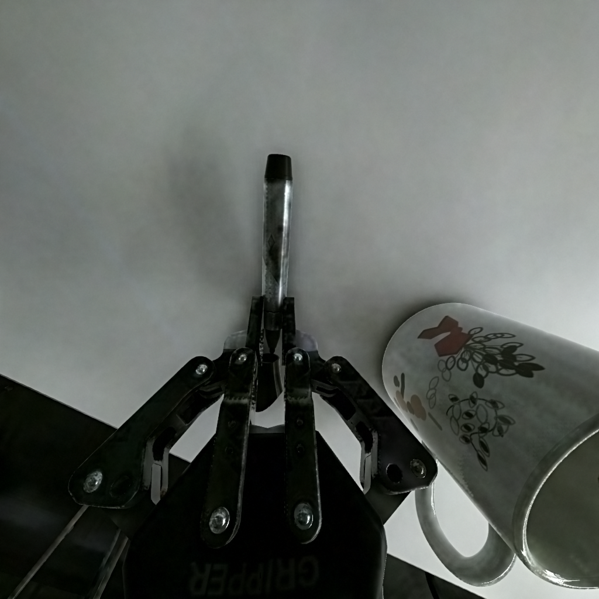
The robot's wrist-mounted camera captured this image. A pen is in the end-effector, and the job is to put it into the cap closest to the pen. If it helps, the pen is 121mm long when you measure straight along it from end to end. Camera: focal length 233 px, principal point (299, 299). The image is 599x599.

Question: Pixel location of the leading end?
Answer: (272, 354)
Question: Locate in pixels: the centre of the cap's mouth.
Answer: (268, 357)
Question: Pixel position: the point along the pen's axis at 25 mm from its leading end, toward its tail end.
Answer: (273, 322)
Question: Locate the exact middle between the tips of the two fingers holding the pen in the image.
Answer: (273, 306)
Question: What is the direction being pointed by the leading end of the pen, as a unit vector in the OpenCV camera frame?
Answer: [-0.08, 0.92, 0.38]
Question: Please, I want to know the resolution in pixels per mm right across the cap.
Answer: 1.5
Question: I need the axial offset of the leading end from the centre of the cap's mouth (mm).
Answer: 1.4
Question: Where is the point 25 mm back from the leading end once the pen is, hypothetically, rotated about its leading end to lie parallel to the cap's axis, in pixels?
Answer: (273, 320)
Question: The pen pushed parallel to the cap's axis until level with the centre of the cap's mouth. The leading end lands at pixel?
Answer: (271, 356)
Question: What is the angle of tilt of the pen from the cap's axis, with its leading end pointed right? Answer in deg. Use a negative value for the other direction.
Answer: 1
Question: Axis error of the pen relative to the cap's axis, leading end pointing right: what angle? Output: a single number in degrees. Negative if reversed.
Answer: 1
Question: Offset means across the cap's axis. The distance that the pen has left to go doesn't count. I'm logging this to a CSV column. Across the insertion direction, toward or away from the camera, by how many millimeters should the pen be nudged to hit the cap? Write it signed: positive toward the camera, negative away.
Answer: 2.8
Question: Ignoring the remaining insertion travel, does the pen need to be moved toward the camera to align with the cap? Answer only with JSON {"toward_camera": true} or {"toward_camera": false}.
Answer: {"toward_camera": true}
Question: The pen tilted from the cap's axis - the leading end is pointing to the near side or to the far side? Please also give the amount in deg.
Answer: 11° to the far side
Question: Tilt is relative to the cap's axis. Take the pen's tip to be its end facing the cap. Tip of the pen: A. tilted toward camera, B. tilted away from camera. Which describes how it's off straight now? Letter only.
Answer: B
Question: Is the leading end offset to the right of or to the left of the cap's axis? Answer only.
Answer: right
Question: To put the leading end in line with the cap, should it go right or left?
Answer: left
